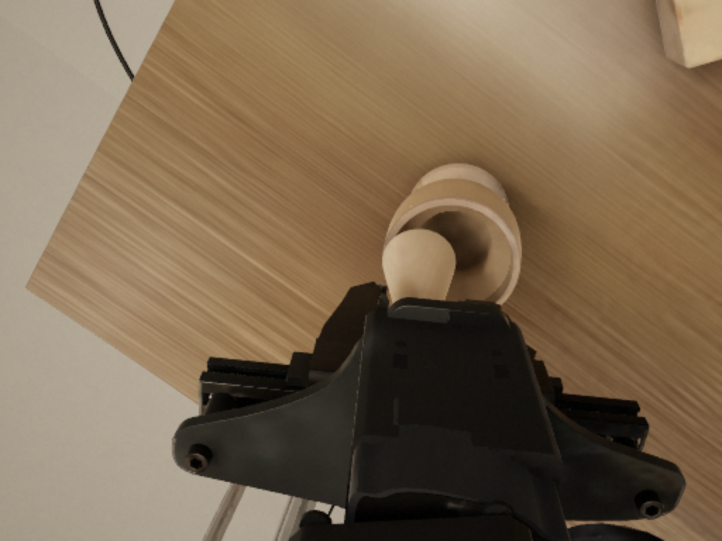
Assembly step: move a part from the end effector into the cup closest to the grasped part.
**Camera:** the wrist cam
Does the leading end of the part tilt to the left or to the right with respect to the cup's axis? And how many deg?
5° left
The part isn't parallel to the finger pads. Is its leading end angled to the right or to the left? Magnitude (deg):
1° right
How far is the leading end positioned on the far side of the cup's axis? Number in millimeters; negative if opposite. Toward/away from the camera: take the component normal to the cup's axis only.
-0.2
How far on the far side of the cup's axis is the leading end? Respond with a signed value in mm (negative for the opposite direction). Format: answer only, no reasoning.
-0.2
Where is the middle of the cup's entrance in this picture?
(450, 263)
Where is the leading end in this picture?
(418, 261)
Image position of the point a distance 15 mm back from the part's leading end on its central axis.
(418, 282)
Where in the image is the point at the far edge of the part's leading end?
(413, 293)
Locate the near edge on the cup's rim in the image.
(461, 205)
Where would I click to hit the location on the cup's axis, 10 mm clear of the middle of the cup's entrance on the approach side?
(448, 275)
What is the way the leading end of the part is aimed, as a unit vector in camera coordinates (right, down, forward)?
[0.08, -0.47, 0.88]
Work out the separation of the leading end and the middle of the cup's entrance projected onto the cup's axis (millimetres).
3.6
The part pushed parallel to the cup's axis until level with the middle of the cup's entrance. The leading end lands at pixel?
(419, 257)
